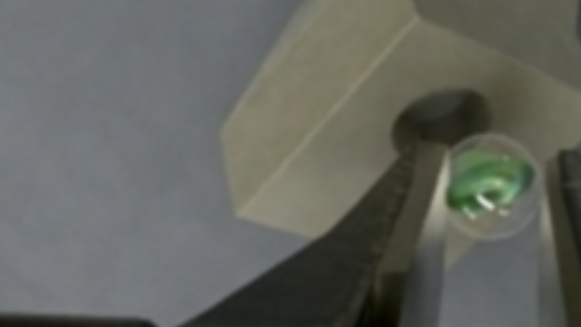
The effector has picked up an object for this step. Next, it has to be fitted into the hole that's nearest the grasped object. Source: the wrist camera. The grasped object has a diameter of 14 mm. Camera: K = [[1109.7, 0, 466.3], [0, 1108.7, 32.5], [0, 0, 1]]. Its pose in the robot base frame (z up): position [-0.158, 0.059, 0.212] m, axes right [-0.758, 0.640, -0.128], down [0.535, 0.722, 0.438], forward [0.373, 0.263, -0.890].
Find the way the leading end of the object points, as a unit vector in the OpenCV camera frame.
[-0.28, -0.77, 0.58]
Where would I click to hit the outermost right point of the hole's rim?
(491, 106)
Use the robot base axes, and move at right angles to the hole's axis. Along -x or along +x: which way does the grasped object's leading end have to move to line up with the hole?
+x
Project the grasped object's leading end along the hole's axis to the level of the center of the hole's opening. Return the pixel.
(465, 120)
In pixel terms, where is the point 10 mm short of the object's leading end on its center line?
(496, 205)
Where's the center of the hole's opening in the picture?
(442, 126)
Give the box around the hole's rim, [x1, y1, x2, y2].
[390, 88, 492, 163]
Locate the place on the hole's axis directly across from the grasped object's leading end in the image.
(451, 150)
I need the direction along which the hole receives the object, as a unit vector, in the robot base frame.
[0.13, -0.47, -0.87]
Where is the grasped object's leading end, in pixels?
(474, 143)
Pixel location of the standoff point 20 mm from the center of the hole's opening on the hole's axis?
(486, 238)
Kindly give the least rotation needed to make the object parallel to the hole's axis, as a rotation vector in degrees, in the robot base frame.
[7, -5, 4]
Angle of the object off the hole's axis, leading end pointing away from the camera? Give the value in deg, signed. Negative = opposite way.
-9
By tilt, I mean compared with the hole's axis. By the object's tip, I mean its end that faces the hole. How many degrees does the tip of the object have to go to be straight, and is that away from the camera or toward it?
9°, away from the camera
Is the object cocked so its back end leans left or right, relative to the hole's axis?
Left
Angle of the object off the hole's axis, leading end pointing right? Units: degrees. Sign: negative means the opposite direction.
3
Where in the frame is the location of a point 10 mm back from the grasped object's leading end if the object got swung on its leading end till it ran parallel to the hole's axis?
(497, 198)
